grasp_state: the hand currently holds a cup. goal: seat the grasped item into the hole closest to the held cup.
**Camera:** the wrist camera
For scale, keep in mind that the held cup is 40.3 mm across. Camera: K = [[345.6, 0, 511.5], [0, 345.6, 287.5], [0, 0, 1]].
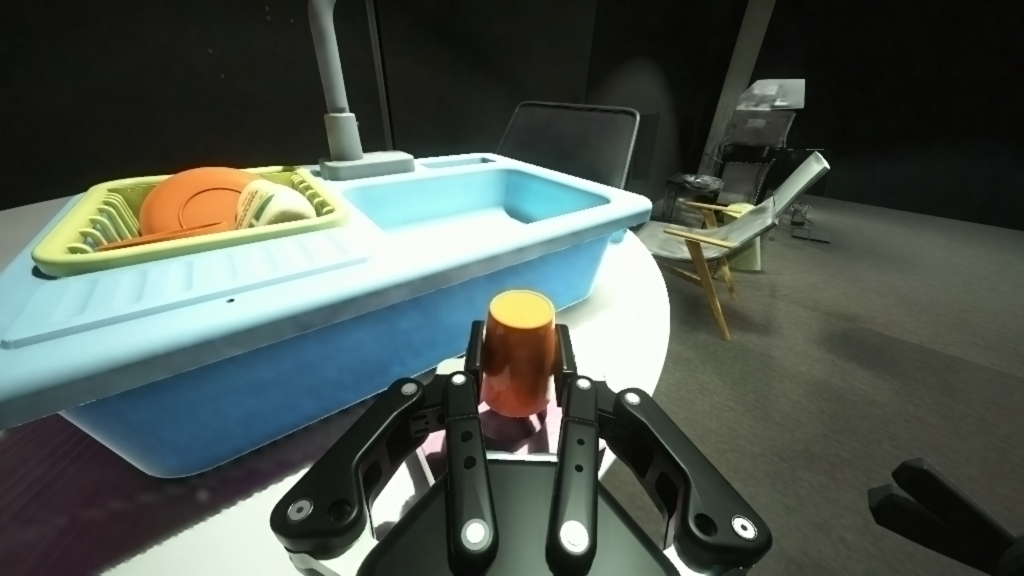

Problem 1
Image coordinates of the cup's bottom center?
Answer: (516, 386)
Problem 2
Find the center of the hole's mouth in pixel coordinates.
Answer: (508, 406)
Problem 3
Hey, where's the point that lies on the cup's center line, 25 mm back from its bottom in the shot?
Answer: (518, 352)
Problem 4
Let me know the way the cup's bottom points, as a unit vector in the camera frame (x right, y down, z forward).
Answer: [-0.04, 0.85, 0.53]
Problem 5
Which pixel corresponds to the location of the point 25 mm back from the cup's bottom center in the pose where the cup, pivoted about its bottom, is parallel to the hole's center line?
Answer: (518, 351)
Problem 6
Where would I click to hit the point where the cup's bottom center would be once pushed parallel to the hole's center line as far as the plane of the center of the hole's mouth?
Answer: (515, 407)
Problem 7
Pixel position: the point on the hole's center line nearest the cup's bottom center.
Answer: (509, 385)
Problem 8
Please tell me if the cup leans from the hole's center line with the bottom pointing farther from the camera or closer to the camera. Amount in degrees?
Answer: 1.4° farther
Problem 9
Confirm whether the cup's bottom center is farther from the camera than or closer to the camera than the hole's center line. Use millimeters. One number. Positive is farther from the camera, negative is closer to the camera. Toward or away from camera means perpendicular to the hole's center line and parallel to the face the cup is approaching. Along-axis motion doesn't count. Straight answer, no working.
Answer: 0
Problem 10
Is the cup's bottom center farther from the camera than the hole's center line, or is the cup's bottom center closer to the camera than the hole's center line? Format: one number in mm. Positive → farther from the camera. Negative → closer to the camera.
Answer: 0
